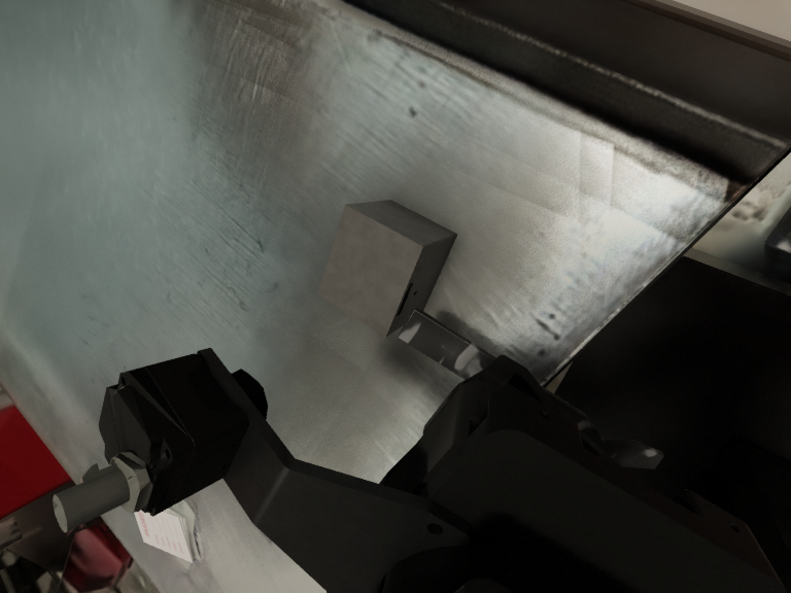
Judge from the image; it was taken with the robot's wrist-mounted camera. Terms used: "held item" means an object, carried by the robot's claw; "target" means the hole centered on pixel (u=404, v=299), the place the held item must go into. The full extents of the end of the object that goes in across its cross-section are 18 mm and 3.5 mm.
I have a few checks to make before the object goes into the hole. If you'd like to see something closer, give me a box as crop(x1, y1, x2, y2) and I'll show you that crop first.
crop(340, 250, 500, 410)
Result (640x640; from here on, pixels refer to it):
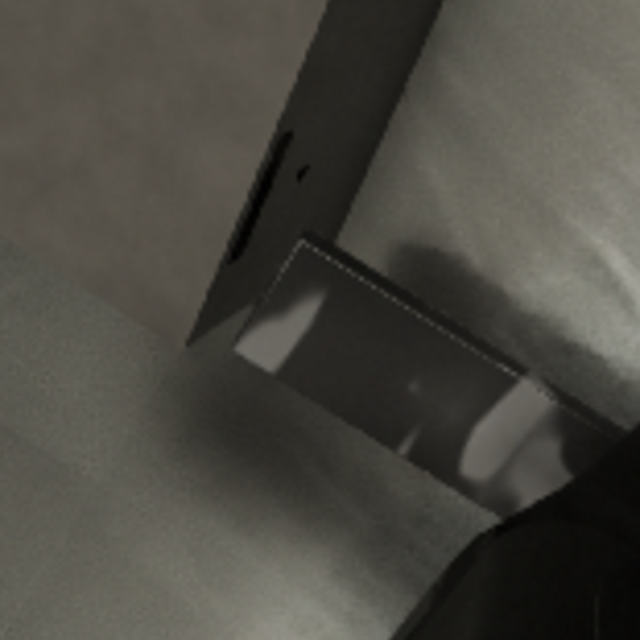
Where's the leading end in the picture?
x=266, y=287
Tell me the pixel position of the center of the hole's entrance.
x=260, y=198
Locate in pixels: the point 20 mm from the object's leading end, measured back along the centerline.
x=412, y=380
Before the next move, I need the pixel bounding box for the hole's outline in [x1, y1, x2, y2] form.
[225, 128, 295, 266]
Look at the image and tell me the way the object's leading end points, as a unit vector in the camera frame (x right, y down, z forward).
[-0.85, -0.53, 0.05]
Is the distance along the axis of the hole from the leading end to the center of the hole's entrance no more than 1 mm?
No
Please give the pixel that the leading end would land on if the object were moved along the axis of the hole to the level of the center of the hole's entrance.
x=213, y=255
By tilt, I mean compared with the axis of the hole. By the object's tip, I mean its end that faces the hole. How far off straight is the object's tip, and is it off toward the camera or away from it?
15°, toward the camera
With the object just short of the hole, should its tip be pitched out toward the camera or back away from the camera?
Back away from the camera
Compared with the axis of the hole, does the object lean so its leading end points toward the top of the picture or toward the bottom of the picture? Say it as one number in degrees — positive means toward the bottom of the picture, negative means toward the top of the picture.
-1
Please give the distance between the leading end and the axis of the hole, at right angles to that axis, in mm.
9.8
